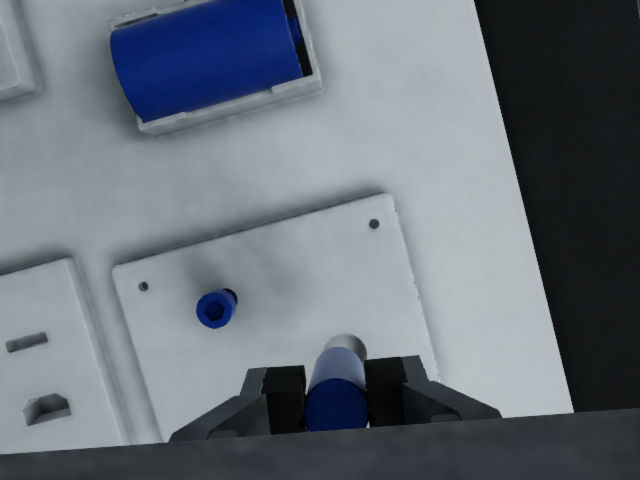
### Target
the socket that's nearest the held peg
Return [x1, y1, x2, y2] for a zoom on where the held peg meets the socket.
[250, 250, 480, 480]
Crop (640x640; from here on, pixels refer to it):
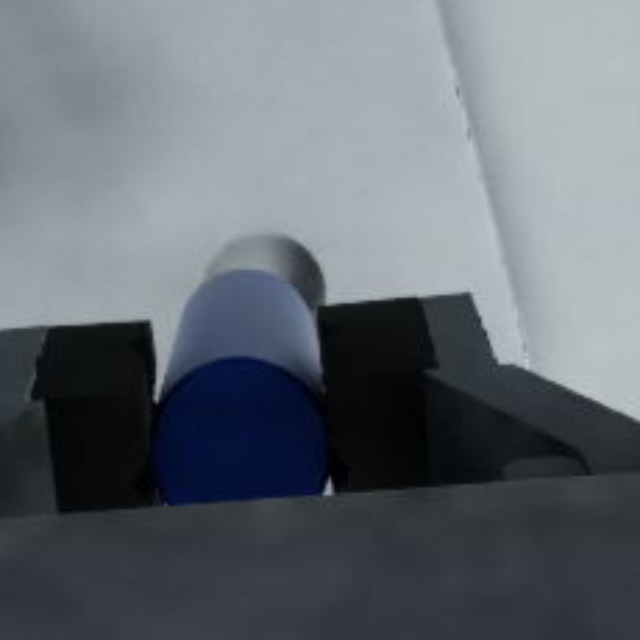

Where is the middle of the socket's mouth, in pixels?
x=261, y=294

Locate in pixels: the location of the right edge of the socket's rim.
x=325, y=293

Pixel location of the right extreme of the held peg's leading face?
x=314, y=336

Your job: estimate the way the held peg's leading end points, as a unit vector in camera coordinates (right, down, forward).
[0.04, 0.03, 1.00]

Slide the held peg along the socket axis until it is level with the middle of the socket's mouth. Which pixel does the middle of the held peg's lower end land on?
x=246, y=271

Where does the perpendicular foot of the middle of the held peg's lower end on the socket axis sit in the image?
x=264, y=362

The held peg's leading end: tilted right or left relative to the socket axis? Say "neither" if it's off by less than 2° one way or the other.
neither

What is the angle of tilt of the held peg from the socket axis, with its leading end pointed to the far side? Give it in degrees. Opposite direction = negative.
7

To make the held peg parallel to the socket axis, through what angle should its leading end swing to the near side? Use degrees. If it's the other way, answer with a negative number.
7

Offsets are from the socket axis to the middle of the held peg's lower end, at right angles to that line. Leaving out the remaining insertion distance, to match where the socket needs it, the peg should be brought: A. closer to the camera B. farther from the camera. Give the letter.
B

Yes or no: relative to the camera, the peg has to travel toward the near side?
No
